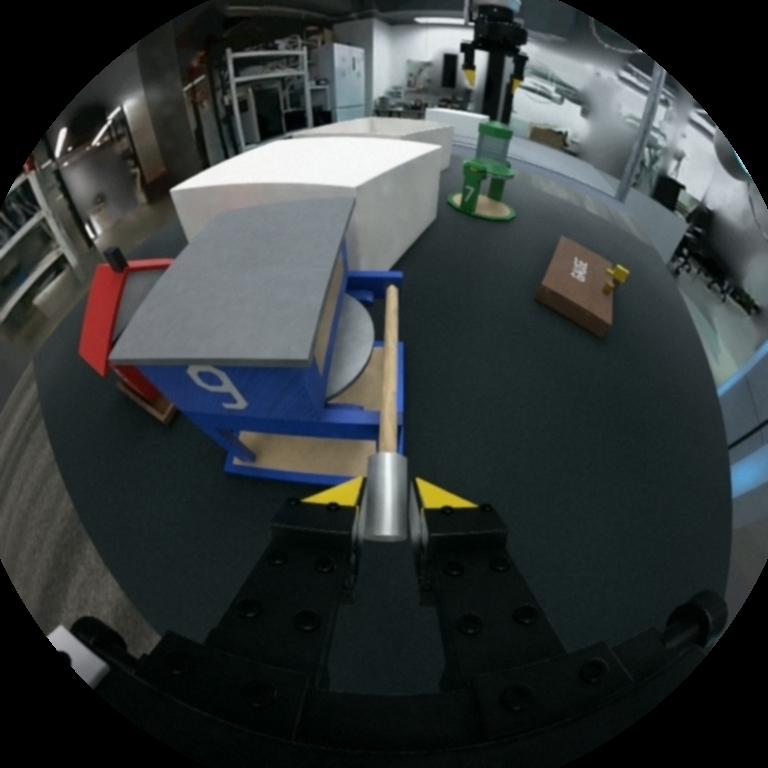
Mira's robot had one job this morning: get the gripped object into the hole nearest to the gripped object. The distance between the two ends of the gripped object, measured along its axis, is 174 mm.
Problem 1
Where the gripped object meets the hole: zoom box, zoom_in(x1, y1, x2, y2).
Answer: zoom_in(350, 240, 450, 340)
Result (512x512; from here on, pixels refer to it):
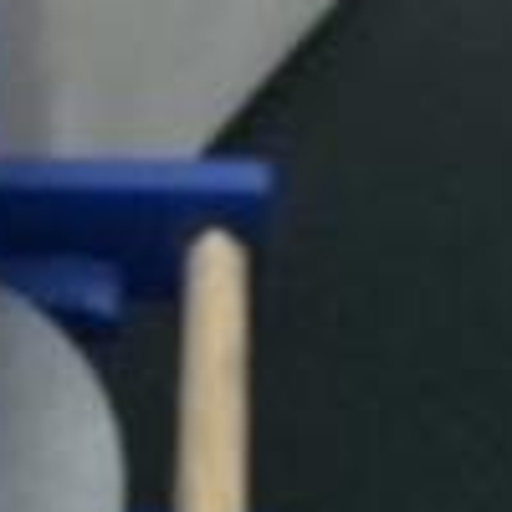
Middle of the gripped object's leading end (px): (216, 239)
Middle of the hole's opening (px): (194, 247)
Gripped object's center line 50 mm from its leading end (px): (211, 453)
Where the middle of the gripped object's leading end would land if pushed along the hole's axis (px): (216, 226)

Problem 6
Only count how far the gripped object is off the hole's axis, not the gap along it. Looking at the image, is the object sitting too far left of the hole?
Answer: No

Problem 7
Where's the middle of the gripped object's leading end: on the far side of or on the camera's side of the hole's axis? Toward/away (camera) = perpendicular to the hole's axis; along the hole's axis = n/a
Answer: Camera's side

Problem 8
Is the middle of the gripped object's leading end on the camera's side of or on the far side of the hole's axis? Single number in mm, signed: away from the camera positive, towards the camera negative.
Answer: -4

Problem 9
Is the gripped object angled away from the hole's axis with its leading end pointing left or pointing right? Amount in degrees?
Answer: 0°

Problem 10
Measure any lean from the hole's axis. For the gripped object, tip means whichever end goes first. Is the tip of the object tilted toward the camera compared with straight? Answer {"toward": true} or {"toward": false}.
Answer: {"toward": false}

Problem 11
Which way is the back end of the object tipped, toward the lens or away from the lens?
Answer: Toward the lens
